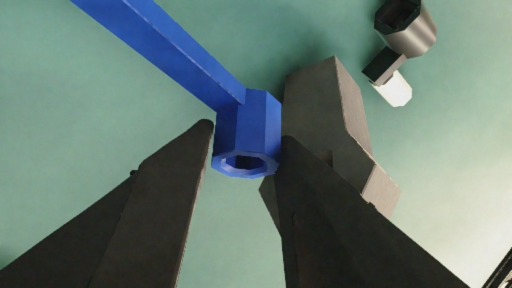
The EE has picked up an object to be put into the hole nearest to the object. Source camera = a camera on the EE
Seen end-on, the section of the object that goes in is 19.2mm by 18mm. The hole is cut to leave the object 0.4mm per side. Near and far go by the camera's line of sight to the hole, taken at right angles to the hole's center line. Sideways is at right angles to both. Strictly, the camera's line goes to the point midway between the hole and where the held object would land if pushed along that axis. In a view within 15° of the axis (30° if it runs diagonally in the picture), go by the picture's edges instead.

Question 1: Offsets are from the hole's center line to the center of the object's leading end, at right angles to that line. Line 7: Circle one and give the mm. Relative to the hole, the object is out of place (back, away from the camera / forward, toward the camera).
Forward, toward the camera, 5.3 mm

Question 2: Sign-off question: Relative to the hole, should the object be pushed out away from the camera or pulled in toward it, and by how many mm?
Out away from the camera, 5.3 mm

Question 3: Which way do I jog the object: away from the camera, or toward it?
away

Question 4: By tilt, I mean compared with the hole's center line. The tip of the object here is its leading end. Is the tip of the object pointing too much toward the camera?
No

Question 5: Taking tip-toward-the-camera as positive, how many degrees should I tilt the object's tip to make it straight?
2 degrees
